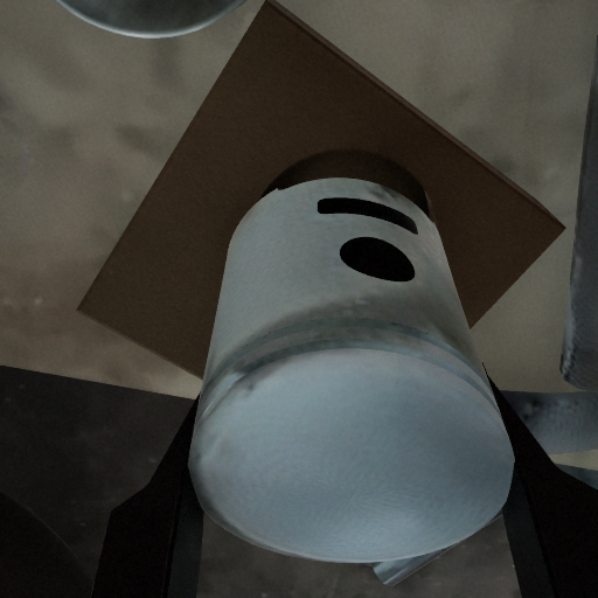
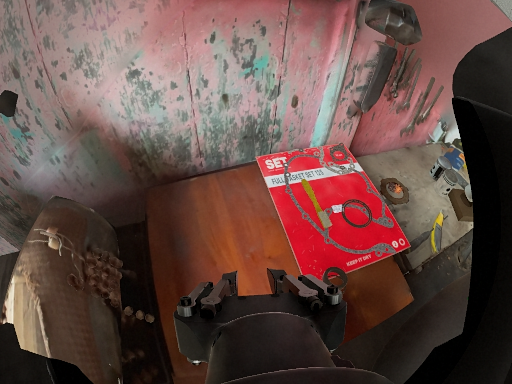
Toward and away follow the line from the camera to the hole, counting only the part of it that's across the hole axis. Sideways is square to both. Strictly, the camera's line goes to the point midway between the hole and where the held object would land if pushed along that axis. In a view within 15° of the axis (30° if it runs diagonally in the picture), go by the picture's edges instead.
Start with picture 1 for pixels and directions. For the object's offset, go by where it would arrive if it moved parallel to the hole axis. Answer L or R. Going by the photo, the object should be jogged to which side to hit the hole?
R
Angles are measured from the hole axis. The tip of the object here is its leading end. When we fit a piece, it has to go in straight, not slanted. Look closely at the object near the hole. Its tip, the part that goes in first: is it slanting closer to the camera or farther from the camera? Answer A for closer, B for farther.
A
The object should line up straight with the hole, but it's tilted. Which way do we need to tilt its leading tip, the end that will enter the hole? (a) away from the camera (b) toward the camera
a
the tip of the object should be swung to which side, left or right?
left
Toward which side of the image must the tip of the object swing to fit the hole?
Left
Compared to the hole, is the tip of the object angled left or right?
Right.
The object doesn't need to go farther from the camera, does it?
Yes, it does.
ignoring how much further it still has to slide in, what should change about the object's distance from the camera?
make it farther
